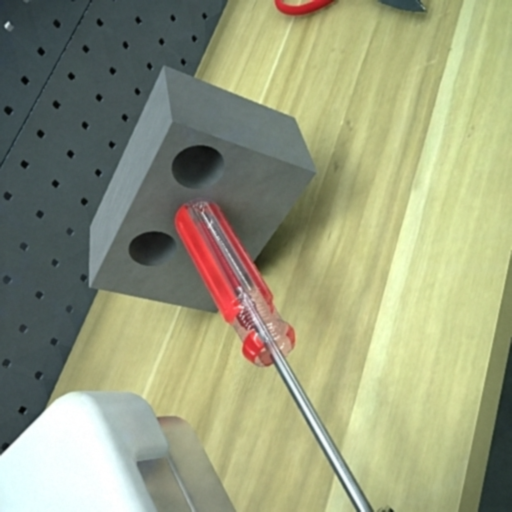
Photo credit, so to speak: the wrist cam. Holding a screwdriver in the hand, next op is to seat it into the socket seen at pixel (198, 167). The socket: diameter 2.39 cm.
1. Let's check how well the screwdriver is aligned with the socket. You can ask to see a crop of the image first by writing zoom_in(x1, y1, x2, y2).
zoom_in(80, 100, 360, 380)
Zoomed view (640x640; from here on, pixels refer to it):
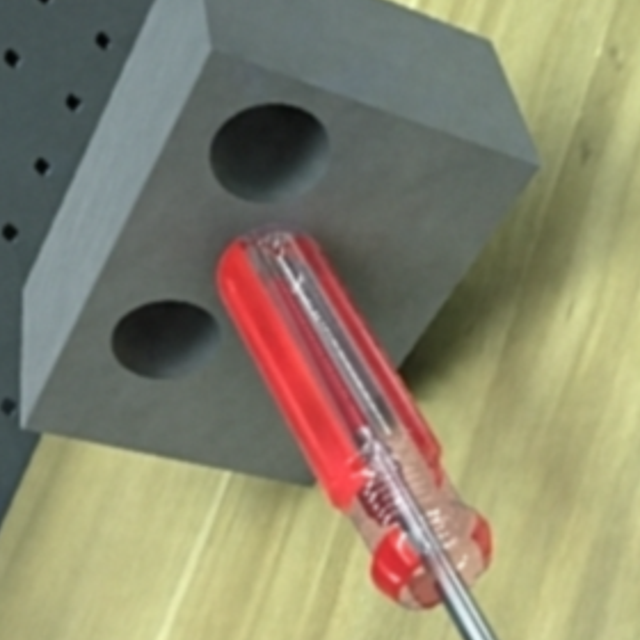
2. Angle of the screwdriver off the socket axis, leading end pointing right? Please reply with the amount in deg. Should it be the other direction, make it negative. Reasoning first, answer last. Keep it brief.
Leading end at (260, 254)
50 mm back along its center line: (360, 429)
If it were straight, that would be at (290, 435)
The difference has a component of 70.2 px right
At about 5.5 px/mm, that's 70.2 / 5.5 = 12.8 mm
Its tail end leans asin(12.8 / 50) = 15° that way, so its leading end points left
Answer: -15
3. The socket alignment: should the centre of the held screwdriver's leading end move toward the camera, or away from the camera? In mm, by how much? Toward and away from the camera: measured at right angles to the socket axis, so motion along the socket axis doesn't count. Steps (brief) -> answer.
Leading end at (260, 254), socket at (271, 154)
Gap along the axis ≈ 1.9 mm
Pushed straight in, it lands at (259, 248)
Its miss has a component of 90.8 px away from the camera
Scale that way ≈ 3.91 px/mm
Offset = 90.8 / 3.91 = 23.2 mm
Answer: toward, 23.2 mm
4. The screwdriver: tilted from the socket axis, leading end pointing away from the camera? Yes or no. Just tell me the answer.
no
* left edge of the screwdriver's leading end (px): (218, 270)
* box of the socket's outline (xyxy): [209, 103, 331, 203]
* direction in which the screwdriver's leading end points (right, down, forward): [-0.43, -0.69, 0.59]
